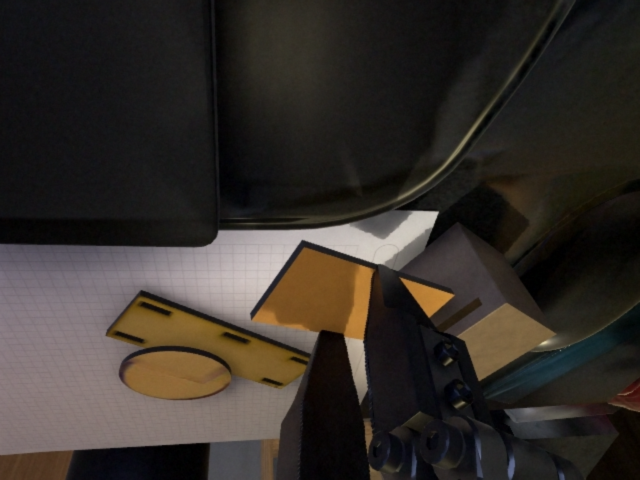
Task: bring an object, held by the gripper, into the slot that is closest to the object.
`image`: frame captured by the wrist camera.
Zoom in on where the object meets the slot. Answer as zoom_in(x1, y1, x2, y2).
zoom_in(140, 100, 520, 480)
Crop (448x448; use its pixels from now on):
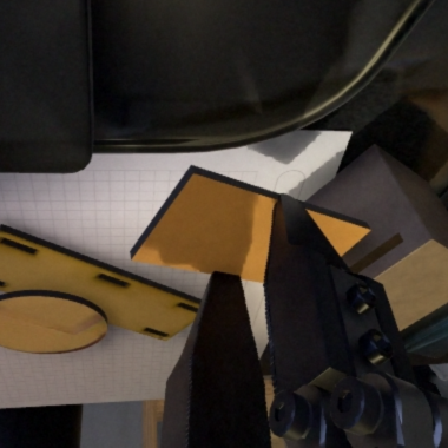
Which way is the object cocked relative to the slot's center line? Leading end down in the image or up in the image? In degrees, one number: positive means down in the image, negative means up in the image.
-8.9
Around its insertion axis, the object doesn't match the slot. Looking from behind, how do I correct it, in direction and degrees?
Clockwise by 2.0°
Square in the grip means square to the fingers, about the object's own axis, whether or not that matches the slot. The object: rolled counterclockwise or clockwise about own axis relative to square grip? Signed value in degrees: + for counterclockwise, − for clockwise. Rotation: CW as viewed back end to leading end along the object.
0.5
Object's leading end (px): [335, 257]
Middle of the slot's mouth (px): [361, 264]
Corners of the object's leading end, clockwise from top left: [303, 282], [366, 222], [371, 229], [306, 290]
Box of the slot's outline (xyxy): [323, 232, 403, 295]
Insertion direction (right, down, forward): [0.76, 0.41, 0.51]
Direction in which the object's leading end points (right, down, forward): [0.82, 0.27, 0.51]
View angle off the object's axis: 43.4°
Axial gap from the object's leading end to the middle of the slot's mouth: 12.1 mm
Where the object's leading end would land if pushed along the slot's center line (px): [359, 269]
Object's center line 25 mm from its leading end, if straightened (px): [279, 229]
